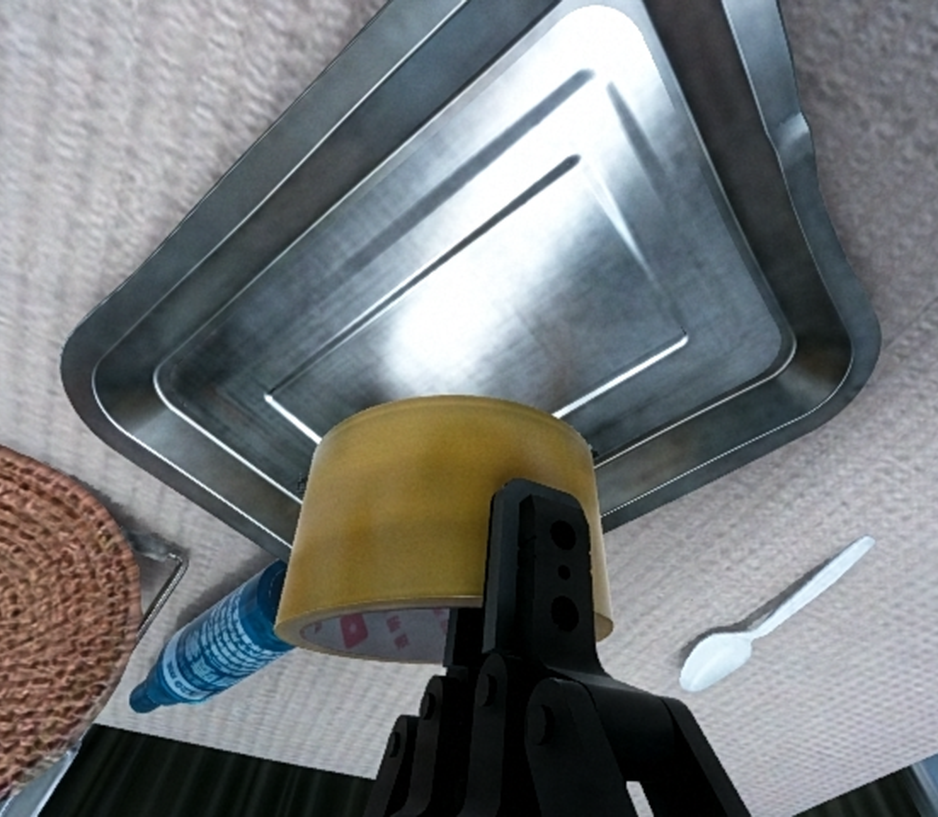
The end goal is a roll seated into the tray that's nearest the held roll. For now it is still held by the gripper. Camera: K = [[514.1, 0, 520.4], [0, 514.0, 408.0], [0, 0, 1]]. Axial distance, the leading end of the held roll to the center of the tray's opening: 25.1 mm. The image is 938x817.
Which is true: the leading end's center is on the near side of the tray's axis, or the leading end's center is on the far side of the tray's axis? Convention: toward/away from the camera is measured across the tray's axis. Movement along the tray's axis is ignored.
far side
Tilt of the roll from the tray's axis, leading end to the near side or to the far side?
near side
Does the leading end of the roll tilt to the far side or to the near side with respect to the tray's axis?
near side
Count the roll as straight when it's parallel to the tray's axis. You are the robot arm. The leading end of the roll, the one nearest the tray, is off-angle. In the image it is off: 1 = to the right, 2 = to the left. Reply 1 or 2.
2
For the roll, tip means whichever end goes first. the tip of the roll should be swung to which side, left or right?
right
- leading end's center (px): [455, 474]
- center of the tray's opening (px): [464, 388]
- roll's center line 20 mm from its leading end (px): [452, 531]
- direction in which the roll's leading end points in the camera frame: [-0.03, -0.82, 0.57]
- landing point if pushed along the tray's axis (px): [461, 429]
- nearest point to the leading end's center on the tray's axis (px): [458, 431]
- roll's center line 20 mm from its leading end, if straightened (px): [448, 519]
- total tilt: 20.2 degrees
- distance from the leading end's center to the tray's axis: 18.8 mm
